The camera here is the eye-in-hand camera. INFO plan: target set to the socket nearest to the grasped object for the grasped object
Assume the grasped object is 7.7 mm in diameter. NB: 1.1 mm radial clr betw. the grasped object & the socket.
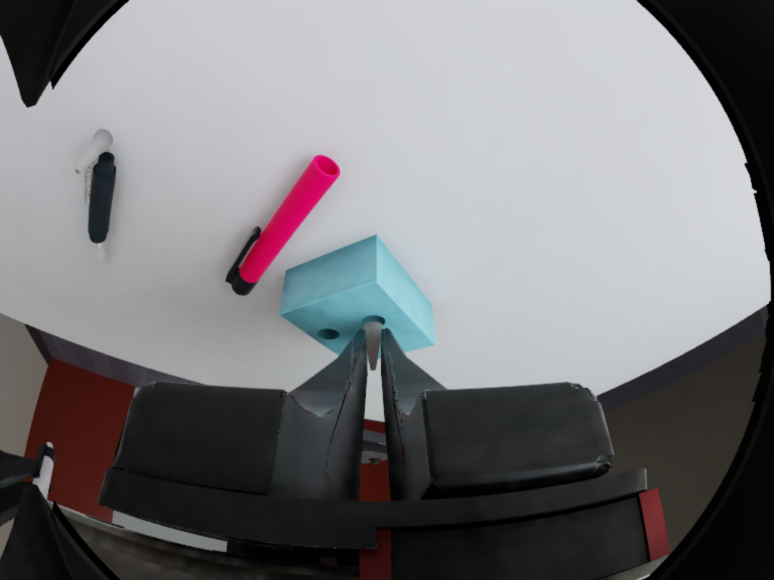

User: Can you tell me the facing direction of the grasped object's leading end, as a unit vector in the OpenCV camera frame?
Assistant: [-0.02, -0.87, 0.49]
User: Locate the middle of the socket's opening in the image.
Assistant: (373, 321)
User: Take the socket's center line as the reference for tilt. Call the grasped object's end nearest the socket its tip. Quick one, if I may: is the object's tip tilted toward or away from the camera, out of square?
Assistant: Toward
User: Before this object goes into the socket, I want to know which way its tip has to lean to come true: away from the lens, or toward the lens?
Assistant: Away from the lens
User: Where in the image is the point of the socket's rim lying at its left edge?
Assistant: (361, 321)
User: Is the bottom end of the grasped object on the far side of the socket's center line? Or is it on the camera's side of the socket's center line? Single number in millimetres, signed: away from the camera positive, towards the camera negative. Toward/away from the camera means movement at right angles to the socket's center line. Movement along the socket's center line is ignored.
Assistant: 0
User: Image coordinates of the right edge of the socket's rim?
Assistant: (385, 321)
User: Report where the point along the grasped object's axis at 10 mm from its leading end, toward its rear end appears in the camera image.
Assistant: (373, 348)
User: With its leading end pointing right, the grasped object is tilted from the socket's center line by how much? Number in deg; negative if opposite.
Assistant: 0
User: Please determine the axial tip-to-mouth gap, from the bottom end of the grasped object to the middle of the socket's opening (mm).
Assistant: 2
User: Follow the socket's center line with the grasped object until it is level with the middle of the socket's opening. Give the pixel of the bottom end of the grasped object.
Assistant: (373, 321)
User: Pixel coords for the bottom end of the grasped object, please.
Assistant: (373, 325)
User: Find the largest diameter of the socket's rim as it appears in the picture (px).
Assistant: 24
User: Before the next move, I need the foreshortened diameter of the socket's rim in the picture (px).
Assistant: 12
